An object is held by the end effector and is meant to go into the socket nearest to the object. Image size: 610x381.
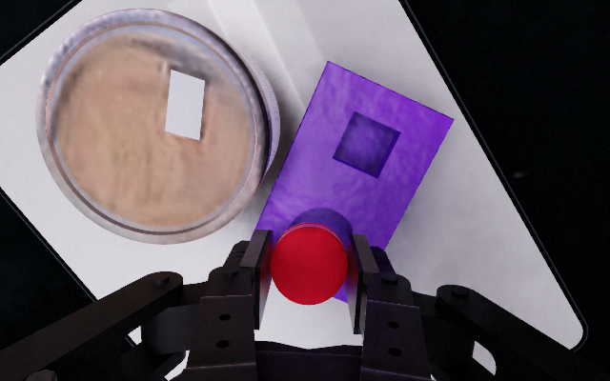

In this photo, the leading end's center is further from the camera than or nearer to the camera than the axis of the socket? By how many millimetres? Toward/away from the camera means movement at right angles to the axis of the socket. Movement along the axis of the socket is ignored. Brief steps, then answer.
Leading end at (309, 259), socket at (320, 240)
Gap along the axis ≈ 26.5 mm
Pushed straight in, it lands at (310, 235)
Its miss has a component of 5.1 px nearer to the camera
Scale that way ≈ 1.97 px/mm
Offset = 5.1 / 1.97 = 2.6 mm
Answer: Nearer, 2.6 mm
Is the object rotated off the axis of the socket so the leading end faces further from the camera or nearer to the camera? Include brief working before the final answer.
If it were straight, the object would be seen about 25° from end-on
It's seen about 11° from end-on
Its tail end leans 25 - 11 = 14° nearer to the camera, so its leading end points further from the camera
Answer: Further
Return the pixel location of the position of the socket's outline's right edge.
(355, 241)
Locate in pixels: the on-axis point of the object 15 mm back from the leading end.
(308, 266)
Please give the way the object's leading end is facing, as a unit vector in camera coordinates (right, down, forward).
[0.02, -0.01, 1.00]
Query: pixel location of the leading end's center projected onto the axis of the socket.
(320, 265)
